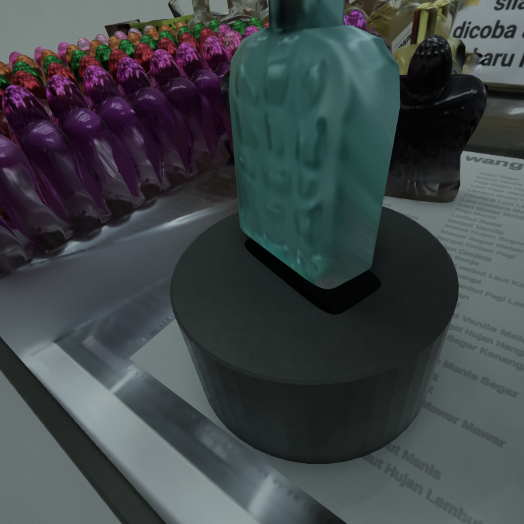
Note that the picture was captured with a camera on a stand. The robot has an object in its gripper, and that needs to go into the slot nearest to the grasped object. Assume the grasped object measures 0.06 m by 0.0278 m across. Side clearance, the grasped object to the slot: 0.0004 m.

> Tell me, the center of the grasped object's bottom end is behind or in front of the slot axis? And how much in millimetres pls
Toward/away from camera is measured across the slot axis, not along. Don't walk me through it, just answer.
behind, 6.3 mm

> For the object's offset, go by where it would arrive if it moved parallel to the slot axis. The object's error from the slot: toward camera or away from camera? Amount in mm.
Away from camera, 6.3 mm.

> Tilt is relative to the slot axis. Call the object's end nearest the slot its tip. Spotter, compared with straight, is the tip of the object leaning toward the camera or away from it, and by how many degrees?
Toward the camera, 3°

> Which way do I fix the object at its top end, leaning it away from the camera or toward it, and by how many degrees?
Toward the camera, 3°

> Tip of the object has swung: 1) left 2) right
1

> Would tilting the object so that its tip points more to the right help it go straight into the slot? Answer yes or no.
yes
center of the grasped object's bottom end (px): [299, 246]
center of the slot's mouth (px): [305, 261]
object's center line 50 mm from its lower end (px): [303, 123]
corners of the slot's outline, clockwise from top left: [238, 243], [287, 219], [388, 282], [331, 320]
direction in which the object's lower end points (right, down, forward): [0.04, 0.81, 0.58]
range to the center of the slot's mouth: 14.6 cm
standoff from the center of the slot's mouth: 2.9 mm
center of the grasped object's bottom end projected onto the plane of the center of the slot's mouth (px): [299, 252]
